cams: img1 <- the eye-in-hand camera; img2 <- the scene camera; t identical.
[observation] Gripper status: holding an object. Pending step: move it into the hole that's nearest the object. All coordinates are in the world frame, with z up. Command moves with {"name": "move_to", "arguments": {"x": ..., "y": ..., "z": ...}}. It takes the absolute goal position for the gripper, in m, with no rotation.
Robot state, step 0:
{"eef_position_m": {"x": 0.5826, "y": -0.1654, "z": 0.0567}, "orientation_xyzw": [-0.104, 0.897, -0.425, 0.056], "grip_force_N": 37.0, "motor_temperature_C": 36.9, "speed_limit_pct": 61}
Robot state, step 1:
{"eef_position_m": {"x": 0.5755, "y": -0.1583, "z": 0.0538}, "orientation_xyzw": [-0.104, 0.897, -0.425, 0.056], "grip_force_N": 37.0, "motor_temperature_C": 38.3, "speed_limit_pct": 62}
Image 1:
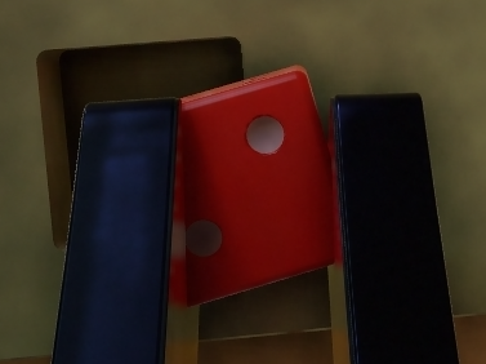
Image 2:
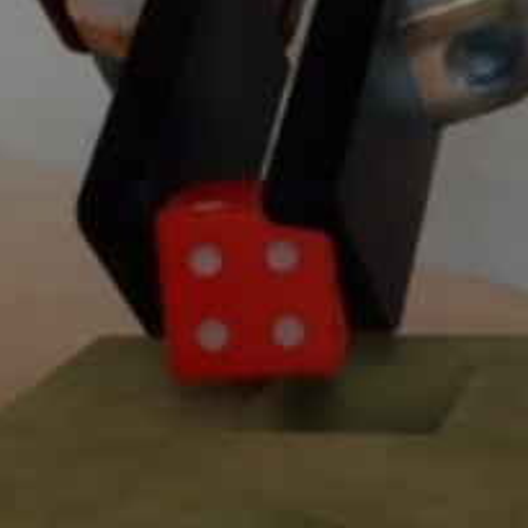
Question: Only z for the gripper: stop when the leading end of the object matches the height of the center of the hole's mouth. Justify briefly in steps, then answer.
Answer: Now at {"x": 0.5755, "y": -0.1583, "z": 0.0538}
Move by {"x": 0.0000, "y": 0.0000, "z": -0.0031}
x: 0.5755 + 0.0000 = 0.5755
y: -0.1583 + 0.0000 = -0.1583
z: 0.0538 - 0.0031 = 0.0507
Answer: {"name": "move_to", "arguments": {"x": 0.5755, "y": -0.1583, "z": 0.0507}}
